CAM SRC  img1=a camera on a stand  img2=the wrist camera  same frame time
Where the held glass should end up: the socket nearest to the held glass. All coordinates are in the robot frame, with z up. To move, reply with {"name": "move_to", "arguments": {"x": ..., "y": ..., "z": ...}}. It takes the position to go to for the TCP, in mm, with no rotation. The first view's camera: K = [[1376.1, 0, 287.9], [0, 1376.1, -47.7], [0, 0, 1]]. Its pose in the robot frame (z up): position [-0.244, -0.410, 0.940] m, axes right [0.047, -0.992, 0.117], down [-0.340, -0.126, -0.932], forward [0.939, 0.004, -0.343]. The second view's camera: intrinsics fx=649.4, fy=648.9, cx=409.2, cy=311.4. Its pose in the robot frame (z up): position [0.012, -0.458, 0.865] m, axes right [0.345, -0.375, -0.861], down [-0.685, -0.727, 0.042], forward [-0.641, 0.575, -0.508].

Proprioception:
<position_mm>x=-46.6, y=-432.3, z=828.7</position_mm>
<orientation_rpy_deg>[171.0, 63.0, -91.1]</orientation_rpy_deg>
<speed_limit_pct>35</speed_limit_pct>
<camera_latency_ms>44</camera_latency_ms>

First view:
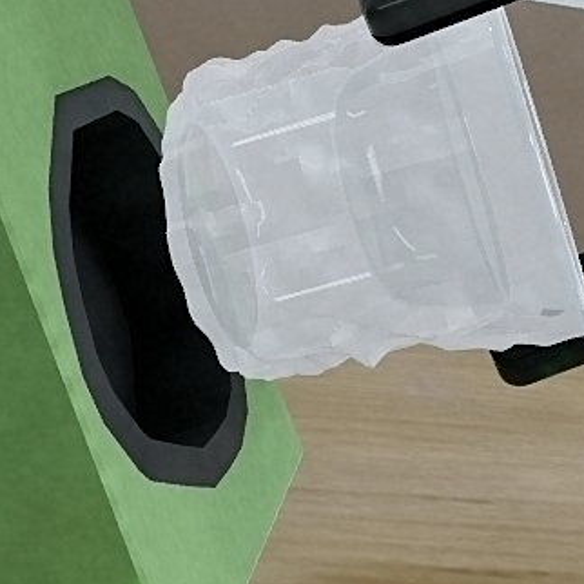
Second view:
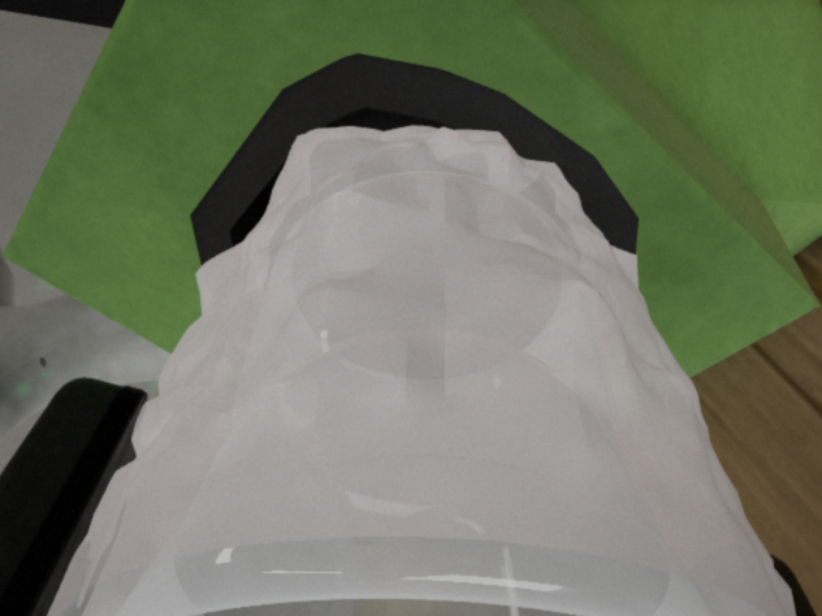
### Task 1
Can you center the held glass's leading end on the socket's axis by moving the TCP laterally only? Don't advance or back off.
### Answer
{"name": "move_to", "arguments": {"x": -55.6, "y": -432.5, "z": 828.4}}

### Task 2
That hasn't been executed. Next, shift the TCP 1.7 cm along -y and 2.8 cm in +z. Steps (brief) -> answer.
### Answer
Now at x=-46.6, y=-432.3, z=828.7
Move by x=0.0, y=-17.0, z=28.0
x: -46.6 + 0.0 = -46.6
y: -432.3 - 17.0 = -449.3
z: 828.7 + 28.0 = 856.7
Answer: {"name": "move_to", "arguments": {"x": -46.6, "y": -449.3, "z": 856.7}}
